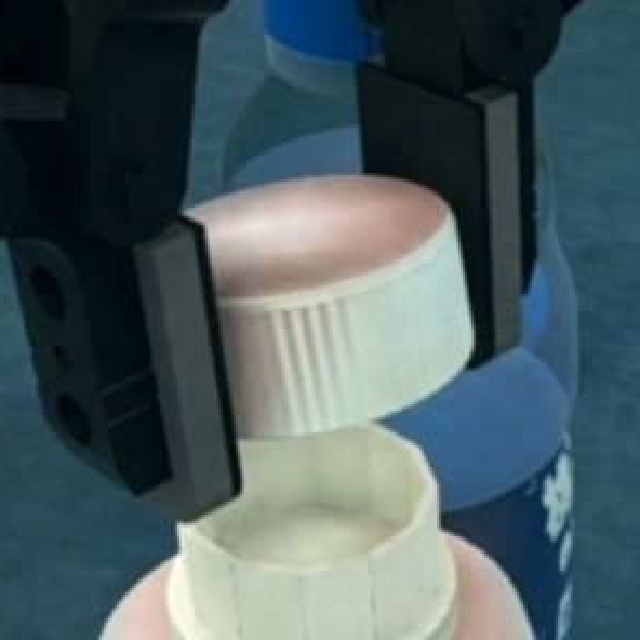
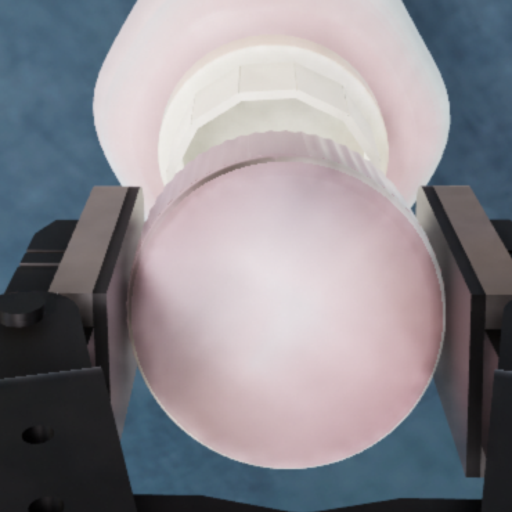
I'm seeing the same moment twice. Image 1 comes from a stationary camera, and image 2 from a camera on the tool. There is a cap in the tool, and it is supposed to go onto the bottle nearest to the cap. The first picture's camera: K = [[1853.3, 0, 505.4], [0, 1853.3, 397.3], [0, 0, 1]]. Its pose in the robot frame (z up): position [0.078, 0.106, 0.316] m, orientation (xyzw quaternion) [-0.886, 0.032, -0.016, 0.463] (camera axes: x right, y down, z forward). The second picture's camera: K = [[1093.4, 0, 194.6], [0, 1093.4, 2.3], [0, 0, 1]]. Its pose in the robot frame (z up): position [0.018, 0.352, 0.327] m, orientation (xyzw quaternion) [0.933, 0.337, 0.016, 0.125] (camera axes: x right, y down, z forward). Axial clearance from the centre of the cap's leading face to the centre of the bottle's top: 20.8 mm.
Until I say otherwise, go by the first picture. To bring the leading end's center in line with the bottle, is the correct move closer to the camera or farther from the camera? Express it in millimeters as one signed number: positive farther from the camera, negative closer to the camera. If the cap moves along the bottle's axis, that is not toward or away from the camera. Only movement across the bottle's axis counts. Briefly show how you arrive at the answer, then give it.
The first picture: leading end at (313, 364), bottle at (306, 489)
The second picture: leading end at (280, 273), bottle at (274, 192)
Let g be the gap along the axis, d the offset away from the first picture's camera, and s the offset to the right in the first picture
s ≈ 2.1 mm
In the first picture it looks 15.3 mm out along the axis: 0.79 g + 0.61 d = 15.3
In the second picture it looks 11.1 mm out along the axis: 0.41 g - 0.71 d + 0.57 s = 11.1
Solving: g = 20.8 mm, d = -1.9 mm
So: 1.9

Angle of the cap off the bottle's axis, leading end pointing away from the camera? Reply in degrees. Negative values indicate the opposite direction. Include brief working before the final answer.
Leading end at (313, 364)
10 mm back along its center line: (298, 290)
If it were straight, that would be at (308, 295)
The difference has a component of 7.1 px farther from the camera
At about 4.31 px/mm, that's 7.1 / 4.31 = 1.6 mm
Its rear end leans asin(1.6 / 10) = 9° that way, so its leading end points closer to the camera
So: -9

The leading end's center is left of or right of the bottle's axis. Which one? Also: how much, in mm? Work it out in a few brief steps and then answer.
Leading end at (313, 364), bottle at (306, 489)
Gap along the axis ≈ 20.8 mm
Pushed straight on, it lands at (323, 497)
Its miss has a component of 16.4 px right
Scale that way ≈ 7.71 px/mm
Offset = 16.4 / 7.71 = 2.1 mm
So: 2.1 mm right
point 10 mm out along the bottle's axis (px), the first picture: (301, 427)
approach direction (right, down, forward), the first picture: [0.00, 0.82, 0.57]
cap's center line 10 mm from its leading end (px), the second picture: (282, 296)
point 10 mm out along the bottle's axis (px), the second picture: (275, 219)
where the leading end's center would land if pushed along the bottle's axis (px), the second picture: (277, 209)

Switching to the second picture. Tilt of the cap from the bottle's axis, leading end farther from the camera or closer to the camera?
farther

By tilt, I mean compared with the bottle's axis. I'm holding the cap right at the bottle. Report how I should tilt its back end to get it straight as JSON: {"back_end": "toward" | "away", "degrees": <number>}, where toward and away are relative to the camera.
{"back_end": "away", "degrees": 11}
